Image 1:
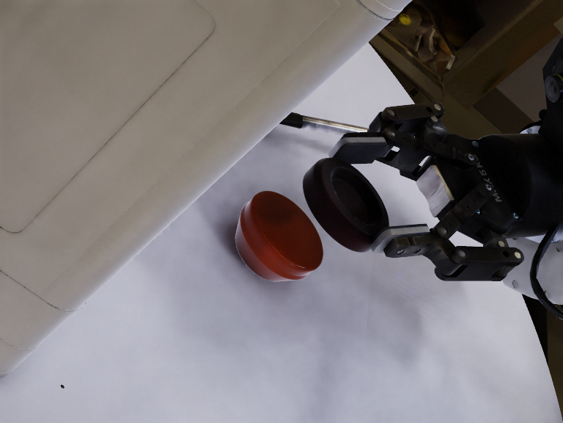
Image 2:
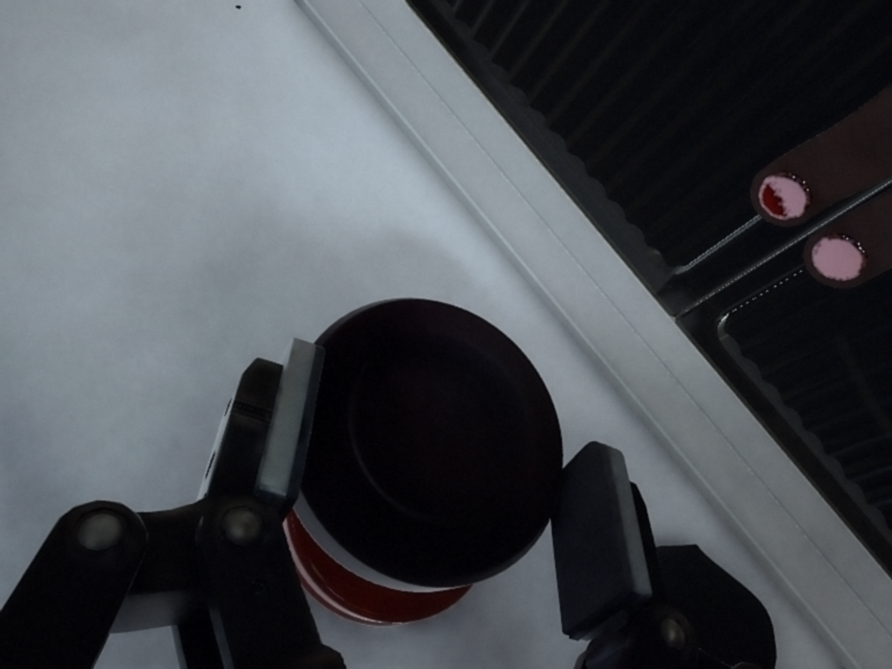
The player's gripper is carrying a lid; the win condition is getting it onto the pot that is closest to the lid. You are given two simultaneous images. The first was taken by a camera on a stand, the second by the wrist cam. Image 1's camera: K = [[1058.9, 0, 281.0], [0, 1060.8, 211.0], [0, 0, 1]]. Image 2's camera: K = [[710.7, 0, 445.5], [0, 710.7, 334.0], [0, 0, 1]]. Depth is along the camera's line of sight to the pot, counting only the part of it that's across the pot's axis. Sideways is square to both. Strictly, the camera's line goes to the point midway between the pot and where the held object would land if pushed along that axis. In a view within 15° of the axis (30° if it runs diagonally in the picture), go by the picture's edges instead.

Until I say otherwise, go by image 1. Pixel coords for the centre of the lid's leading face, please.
(338, 210)
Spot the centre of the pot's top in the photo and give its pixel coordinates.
(289, 229)
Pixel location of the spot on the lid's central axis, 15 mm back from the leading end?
(354, 198)
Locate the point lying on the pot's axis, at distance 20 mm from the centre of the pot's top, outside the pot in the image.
(308, 212)
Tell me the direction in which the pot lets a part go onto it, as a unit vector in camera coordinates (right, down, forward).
[-0.65, 0.56, 0.50]
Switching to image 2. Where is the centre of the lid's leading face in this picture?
(414, 446)
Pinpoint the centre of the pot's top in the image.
(399, 501)
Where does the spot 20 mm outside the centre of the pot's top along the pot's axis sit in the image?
(427, 483)
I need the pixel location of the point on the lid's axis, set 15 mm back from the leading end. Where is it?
(440, 427)
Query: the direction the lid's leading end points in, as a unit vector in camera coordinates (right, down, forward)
[-0.42, 0.41, 0.81]
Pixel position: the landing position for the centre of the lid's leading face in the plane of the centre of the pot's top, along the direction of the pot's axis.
(356, 489)
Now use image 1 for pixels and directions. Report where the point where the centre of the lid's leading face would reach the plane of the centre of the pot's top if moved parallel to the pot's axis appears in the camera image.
(296, 245)
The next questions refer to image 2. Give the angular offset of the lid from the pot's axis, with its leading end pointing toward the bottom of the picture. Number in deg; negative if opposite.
-1
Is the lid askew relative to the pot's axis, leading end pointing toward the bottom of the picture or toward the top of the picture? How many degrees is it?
up, 1 degree
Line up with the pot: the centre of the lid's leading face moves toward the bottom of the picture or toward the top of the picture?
down
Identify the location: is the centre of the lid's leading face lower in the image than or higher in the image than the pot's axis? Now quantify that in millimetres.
higher, 2 mm
